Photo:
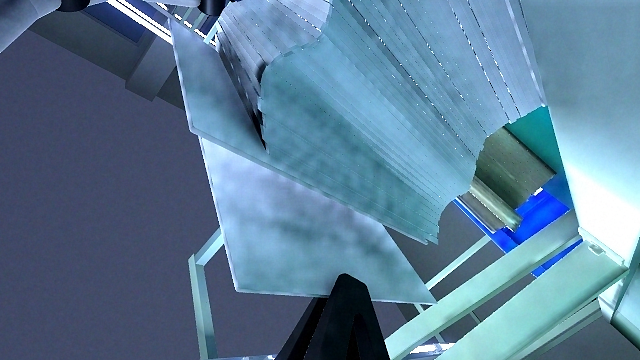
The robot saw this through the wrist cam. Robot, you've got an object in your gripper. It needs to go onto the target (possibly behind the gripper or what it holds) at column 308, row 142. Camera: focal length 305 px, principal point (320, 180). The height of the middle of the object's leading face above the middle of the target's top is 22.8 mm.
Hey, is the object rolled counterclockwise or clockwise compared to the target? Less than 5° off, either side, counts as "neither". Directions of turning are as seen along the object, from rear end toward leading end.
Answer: neither
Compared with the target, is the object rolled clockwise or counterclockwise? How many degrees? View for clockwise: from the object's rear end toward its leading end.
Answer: Clockwise, 2°
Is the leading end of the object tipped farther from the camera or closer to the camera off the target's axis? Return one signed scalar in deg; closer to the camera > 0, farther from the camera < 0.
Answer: 2
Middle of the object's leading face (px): (327, 213)
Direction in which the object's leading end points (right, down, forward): [0.66, -0.70, -0.29]
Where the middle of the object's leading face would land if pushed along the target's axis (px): (354, 185)
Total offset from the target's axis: 35.1 mm
